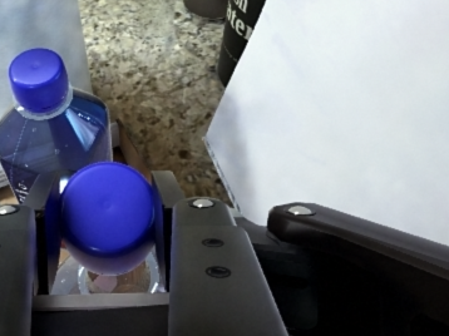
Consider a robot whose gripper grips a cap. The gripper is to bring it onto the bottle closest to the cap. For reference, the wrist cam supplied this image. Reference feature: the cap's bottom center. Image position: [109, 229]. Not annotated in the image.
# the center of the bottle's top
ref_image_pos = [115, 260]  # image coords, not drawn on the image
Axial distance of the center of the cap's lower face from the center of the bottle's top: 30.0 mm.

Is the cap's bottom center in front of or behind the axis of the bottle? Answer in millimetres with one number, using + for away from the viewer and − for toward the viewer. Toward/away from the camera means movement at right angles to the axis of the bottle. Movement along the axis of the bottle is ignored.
0.0

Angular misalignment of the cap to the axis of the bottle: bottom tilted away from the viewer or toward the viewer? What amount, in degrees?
4° away

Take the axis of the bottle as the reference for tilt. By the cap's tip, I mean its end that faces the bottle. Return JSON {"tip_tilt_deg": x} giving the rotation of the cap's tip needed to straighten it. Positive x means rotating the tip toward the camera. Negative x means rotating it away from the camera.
{"tip_tilt_deg": 4}

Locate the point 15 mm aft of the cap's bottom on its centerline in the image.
[107, 213]

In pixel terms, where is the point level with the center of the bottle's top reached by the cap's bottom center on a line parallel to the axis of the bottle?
[115, 260]

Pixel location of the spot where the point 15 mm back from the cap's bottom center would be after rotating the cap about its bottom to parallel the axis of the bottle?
[106, 210]
